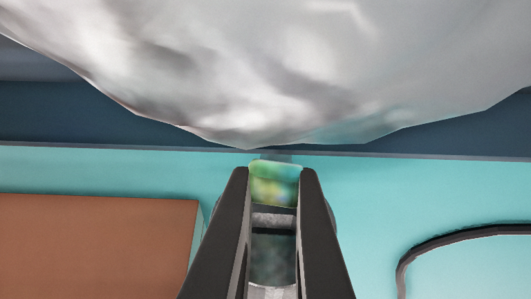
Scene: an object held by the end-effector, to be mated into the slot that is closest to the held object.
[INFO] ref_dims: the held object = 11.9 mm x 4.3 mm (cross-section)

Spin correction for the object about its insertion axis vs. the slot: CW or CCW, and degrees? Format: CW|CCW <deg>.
CCW 6

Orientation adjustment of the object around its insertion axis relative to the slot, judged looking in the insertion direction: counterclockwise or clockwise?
counterclockwise

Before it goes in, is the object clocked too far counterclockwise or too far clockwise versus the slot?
clockwise

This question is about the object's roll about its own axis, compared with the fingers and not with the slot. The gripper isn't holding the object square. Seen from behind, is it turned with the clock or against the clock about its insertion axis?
It's turned with the clock.

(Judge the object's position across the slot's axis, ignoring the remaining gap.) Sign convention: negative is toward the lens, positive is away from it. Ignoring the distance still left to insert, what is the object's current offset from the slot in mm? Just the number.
-0.9

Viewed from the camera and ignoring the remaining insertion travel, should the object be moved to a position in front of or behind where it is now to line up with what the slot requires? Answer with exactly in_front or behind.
behind
